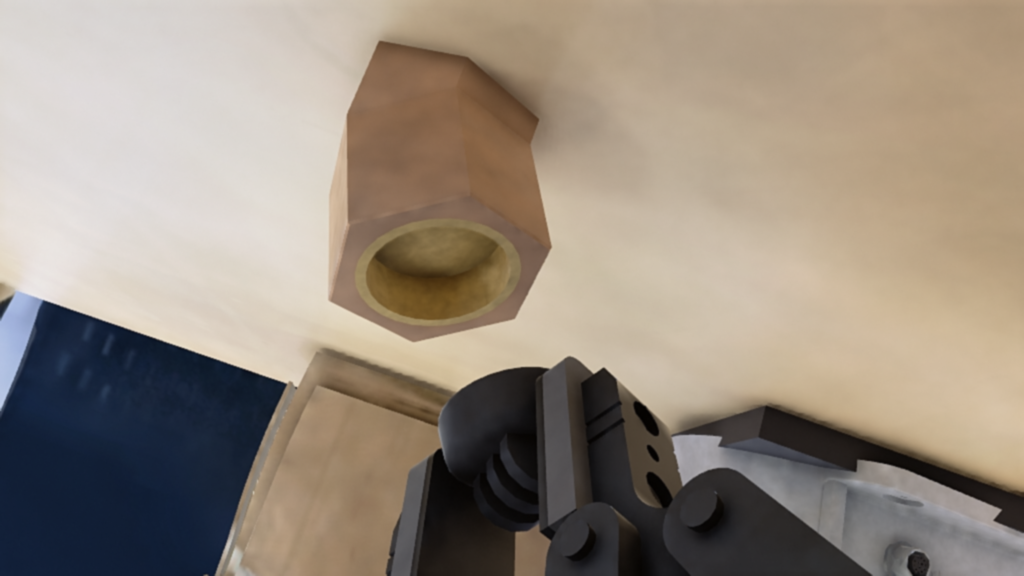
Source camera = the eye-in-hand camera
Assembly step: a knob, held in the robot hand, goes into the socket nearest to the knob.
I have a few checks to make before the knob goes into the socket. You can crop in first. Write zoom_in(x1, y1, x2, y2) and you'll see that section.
zoom_in(310, 86, 800, 576)
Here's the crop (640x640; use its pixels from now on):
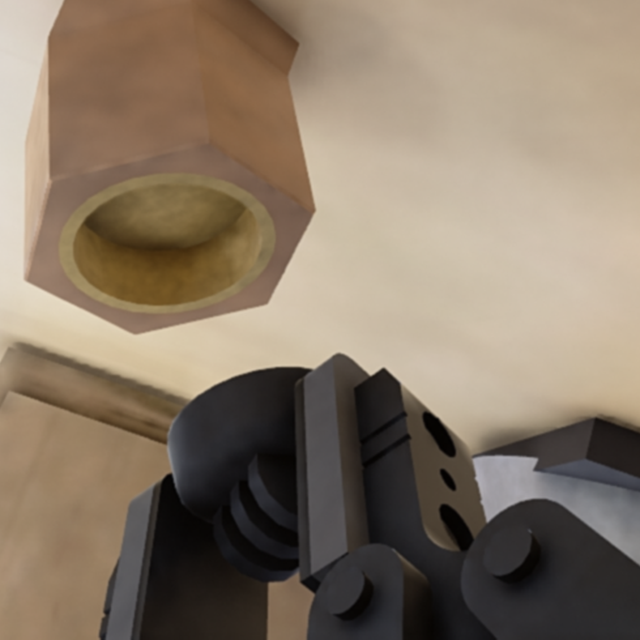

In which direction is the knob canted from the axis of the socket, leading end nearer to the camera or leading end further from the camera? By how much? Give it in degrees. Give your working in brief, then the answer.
If it were straight, the knob would be seen about 59° from end-on
It's seen about 58° from end-on
Its rear end leans 59 - 58 = 1° nearer to the camera, so its leading end points further from the camera
Answer: Further, 1°

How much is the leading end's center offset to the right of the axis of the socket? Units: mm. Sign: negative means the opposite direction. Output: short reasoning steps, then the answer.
Leading end at (258, 422), socket at (168, 248)
Gap along the axis ≈ 35.7 mm
Pushed straight in, it lands at (231, 233)
Its miss has a component of 64.6 px to the right
Scale that way ≈ 6.14 px/mm
Offset = 64.6 / 6.14 = 10.5 mm
Answer: 10.5

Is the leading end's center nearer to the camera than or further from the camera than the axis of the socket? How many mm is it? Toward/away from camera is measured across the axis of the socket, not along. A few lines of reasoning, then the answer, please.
Leading end at (258, 422), socket at (168, 248)
Gap along the axis ≈ 35.7 mm
Pushed straight in, it lands at (231, 233)
Its miss has a component of 7.4 px nearer to the camera
Scale that way ≈ 3.96 px/mm
Offset = 7.4 / 3.96 = 1.9 mm
Answer: Nearer, 1.9 mm

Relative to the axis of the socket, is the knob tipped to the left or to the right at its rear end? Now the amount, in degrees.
Right, 7°

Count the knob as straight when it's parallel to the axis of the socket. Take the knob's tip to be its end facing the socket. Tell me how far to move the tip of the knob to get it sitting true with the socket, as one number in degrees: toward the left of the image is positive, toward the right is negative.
-7°
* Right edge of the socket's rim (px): (262, 237)
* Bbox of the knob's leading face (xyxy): [166, 363, 349, 475]
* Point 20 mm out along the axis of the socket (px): (178, 348)
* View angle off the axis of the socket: 50°
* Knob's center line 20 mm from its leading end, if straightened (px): (277, 553)
